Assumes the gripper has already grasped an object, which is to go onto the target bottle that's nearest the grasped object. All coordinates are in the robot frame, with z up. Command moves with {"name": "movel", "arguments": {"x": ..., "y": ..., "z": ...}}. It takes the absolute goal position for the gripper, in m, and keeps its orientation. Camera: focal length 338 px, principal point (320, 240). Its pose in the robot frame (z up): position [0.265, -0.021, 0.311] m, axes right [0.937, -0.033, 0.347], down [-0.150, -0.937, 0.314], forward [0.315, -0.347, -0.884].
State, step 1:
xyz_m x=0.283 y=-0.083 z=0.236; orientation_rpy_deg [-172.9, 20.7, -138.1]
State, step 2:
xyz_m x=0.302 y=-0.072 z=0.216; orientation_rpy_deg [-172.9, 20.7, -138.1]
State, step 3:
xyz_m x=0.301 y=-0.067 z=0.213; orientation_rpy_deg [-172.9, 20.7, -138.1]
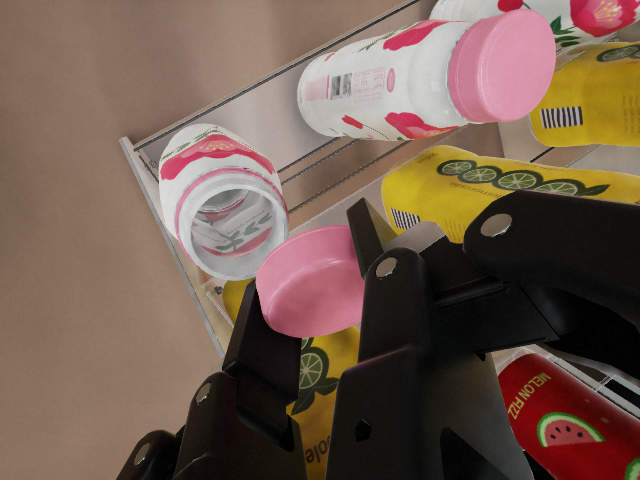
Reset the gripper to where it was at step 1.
{"name": "movel", "arguments": {"x": 0.283, "y": -0.083, "z": 0.236}}
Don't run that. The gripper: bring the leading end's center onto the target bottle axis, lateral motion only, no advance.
{"name": "movel", "arguments": {"x": 0.280, "y": -0.058, "z": 0.213}}
